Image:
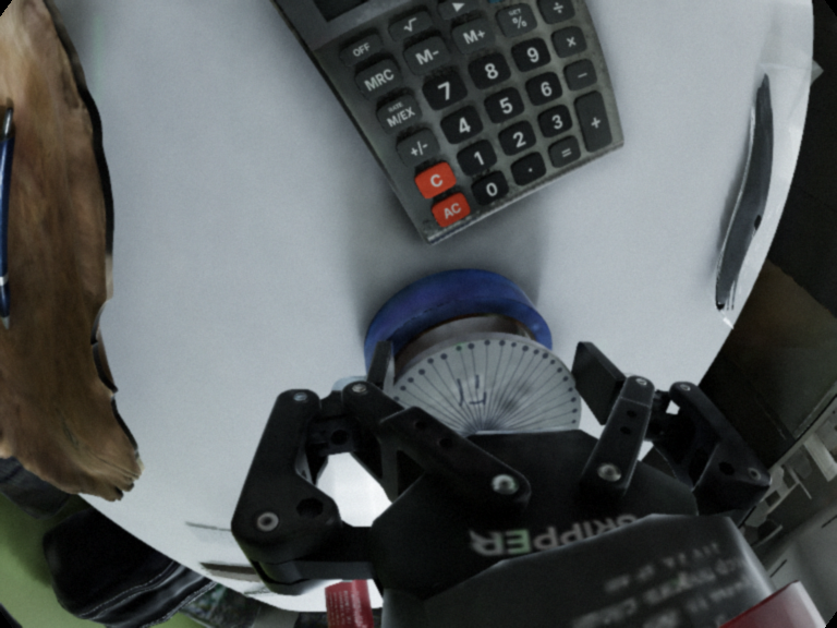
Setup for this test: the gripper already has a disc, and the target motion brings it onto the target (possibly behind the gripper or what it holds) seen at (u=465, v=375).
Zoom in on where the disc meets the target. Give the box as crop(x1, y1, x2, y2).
crop(280, 220, 620, 560)
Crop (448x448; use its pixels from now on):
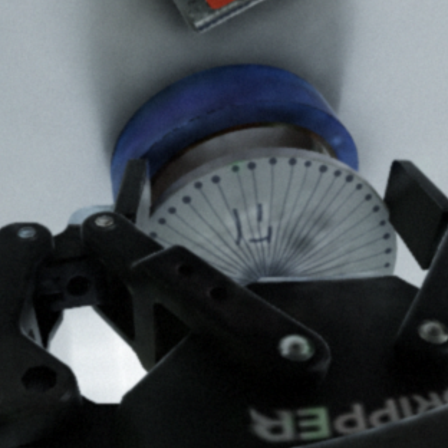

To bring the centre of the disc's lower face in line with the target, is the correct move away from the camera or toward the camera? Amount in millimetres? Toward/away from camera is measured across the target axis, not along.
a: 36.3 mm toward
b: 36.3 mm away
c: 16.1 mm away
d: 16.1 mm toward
d

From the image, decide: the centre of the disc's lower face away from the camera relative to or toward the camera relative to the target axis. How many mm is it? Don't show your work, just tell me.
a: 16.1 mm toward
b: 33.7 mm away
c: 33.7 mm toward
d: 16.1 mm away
d

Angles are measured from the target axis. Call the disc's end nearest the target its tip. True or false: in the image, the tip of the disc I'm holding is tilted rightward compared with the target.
True

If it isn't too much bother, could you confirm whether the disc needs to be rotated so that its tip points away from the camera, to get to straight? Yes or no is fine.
No

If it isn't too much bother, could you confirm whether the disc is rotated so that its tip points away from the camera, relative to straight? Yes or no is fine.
Yes

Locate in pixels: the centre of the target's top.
(243, 205)

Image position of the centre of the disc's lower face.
(264, 270)

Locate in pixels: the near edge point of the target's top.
(207, 109)

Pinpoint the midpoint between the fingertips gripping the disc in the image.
(268, 168)

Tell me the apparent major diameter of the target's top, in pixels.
253

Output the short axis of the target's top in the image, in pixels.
163

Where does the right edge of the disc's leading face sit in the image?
(389, 224)

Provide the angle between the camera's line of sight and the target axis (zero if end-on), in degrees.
50

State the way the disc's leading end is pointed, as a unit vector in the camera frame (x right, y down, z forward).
[0.00, -0.33, 0.94]

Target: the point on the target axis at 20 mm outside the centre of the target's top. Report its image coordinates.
(258, 245)

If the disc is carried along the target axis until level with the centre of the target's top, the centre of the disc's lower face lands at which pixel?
(249, 229)
